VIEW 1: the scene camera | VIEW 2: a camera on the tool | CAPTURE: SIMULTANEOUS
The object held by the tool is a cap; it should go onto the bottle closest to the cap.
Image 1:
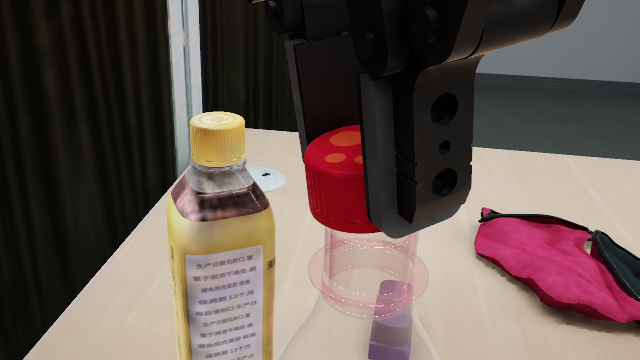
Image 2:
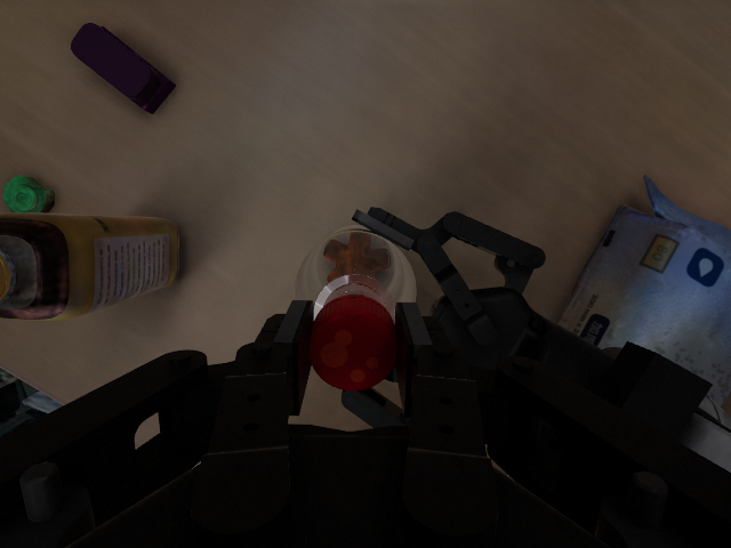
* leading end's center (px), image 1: (366, 201)
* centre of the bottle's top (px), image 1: (371, 222)
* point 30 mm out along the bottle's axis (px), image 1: (382, 113)
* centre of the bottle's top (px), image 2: (353, 323)
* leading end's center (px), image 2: (353, 333)
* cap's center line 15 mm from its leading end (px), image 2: (353, 352)
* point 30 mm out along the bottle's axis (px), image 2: (354, 345)
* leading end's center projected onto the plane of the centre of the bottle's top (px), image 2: (353, 329)
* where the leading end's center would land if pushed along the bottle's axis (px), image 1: (364, 223)
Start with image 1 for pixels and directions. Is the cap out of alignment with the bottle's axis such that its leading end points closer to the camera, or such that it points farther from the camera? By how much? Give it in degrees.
farther, 5.1°
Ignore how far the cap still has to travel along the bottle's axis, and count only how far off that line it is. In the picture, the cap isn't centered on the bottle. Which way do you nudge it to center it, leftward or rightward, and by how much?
Rightward, 1.9 mm
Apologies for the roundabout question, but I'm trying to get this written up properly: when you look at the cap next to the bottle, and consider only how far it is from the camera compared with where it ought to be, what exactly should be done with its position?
Move it farther from the camera
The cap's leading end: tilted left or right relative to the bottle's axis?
right
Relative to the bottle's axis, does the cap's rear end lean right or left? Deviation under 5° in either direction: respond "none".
left
